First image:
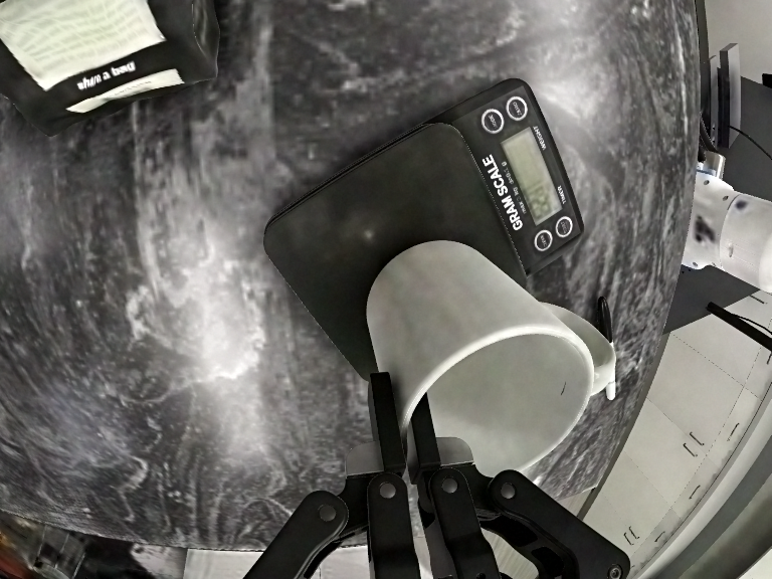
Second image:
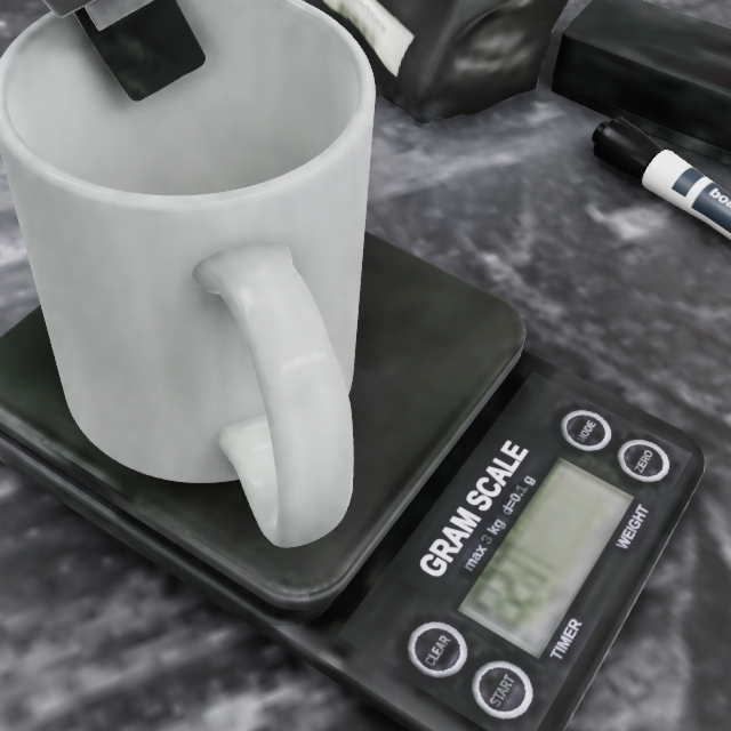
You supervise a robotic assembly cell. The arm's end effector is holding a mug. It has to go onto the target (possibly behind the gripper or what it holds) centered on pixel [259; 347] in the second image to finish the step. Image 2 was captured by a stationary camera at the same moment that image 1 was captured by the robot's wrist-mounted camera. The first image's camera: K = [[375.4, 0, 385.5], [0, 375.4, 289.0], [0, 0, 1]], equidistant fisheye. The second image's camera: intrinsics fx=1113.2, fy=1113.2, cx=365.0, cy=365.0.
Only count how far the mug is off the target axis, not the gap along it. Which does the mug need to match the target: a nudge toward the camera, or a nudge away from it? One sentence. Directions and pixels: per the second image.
It needs a nudge away from the camera.
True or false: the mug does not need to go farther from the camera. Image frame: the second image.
False
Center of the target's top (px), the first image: (408, 266)
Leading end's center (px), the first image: (434, 306)
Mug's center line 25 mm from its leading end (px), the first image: (448, 327)
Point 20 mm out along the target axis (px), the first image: (417, 278)
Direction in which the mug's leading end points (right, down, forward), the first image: [-0.17, -0.41, 0.90]
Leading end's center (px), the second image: (210, 368)
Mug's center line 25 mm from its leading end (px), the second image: (205, 306)
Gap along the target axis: 13.4 mm
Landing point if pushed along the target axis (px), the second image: (211, 398)
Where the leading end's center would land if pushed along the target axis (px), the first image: (428, 296)
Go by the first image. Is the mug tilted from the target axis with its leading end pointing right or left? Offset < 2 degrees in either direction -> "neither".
neither
